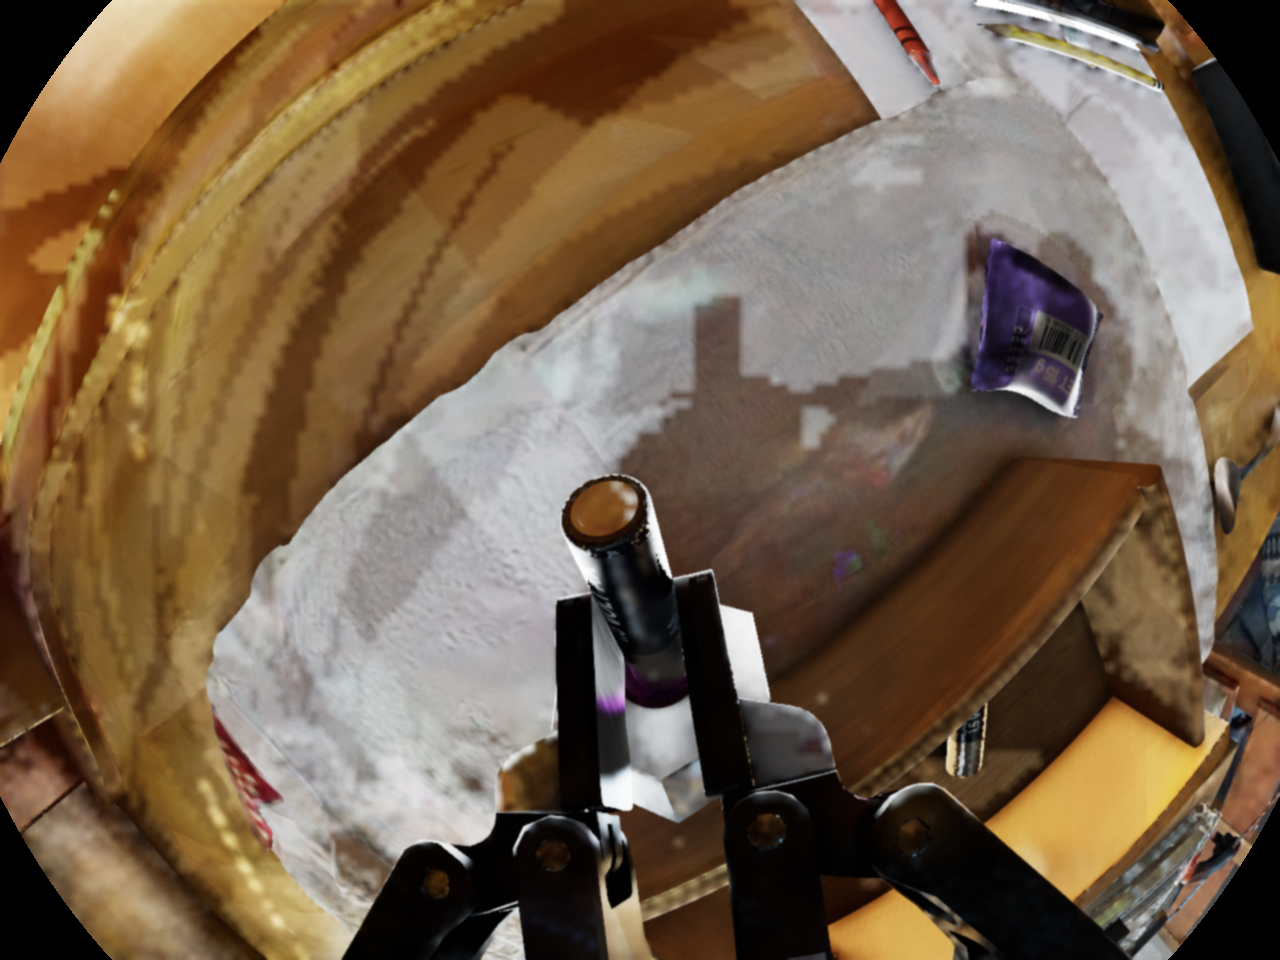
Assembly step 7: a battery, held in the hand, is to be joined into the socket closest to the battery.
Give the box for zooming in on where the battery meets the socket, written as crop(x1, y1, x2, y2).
crop(450, 370, 830, 750)
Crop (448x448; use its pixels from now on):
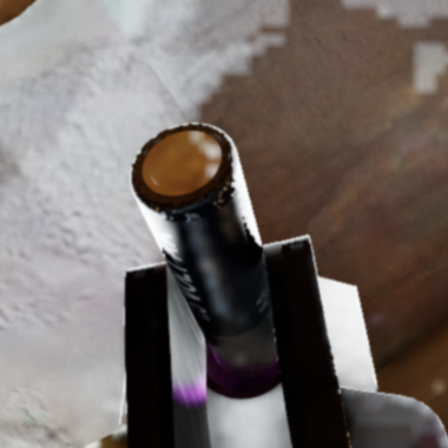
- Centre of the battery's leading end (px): [250, 344]
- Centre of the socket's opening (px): [244, 354]
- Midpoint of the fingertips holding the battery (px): [229, 280]
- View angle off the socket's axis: 35 degrees
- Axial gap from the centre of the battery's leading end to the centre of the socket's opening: 2 mm
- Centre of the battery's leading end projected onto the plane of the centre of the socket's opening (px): [251, 349]
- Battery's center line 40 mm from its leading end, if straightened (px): [209, 176]
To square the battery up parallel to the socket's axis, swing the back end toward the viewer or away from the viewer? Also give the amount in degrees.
Away, 9 degrees
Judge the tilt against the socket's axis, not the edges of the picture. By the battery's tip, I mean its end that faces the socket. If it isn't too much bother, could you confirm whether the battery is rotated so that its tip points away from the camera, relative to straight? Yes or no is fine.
Yes
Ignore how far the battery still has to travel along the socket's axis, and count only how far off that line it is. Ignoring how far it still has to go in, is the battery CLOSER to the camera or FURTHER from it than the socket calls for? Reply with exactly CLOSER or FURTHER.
FURTHER
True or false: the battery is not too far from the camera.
False
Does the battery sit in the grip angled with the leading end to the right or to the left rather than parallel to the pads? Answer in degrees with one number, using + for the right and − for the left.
-2
